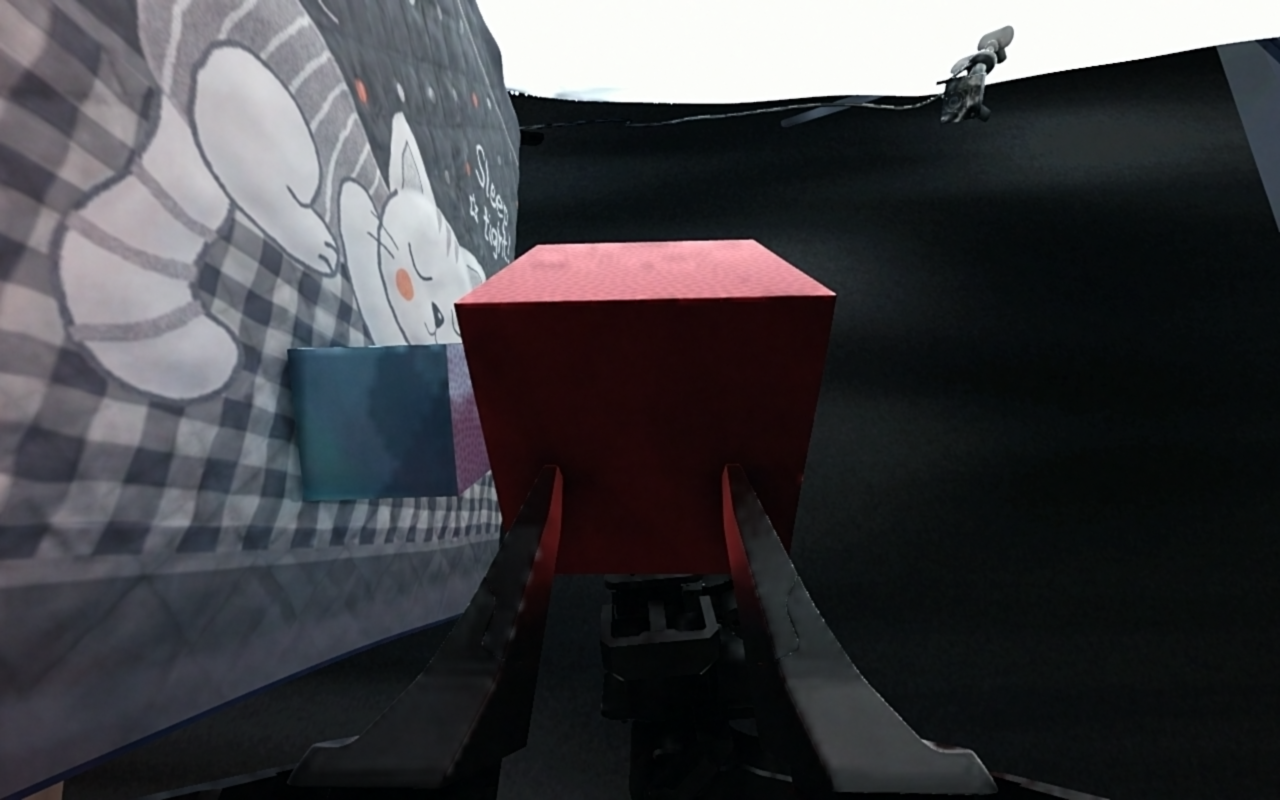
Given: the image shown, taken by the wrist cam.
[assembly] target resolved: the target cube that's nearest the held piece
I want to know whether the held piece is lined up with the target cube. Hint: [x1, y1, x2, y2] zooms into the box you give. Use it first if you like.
[170, 100, 800, 730]
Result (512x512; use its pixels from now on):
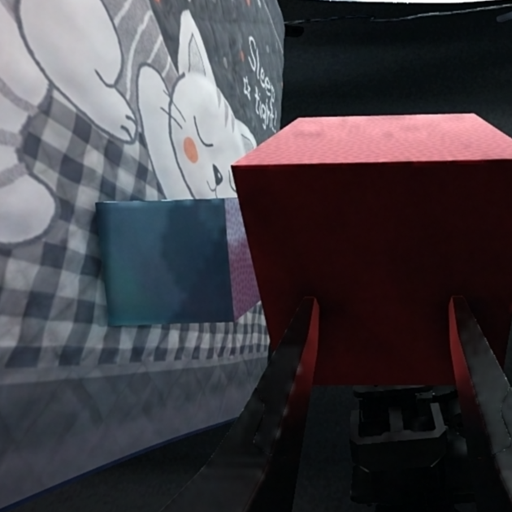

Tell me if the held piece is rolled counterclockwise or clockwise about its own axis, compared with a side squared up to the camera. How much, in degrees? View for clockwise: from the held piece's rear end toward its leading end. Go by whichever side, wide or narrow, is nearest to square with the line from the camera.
counterclockwise, 26 degrees

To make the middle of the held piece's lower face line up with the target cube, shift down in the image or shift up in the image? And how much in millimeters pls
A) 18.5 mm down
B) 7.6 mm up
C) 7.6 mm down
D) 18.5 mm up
C

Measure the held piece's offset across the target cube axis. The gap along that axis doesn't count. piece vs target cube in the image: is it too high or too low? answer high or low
high

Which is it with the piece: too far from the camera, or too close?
Too close to the camera, 15.6 mm.

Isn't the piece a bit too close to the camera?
Yes

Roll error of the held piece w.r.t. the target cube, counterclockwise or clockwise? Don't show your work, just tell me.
counterclockwise

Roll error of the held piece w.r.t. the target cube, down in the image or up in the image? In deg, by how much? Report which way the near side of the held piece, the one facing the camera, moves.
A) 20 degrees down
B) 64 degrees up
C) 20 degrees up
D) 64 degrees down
A

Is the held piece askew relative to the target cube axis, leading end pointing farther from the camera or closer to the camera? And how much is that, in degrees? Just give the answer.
farther, 1 degree
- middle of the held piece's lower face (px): [289, 236]
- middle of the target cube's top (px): [252, 252]
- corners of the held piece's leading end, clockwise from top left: [229, 165], [297, 117], [317, 270], [278, 387]
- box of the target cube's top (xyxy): [224, 197, 272, 323]
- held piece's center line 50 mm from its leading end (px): [388, 235]
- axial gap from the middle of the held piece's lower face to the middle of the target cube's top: 24.8 mm
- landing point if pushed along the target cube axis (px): [240, 238]
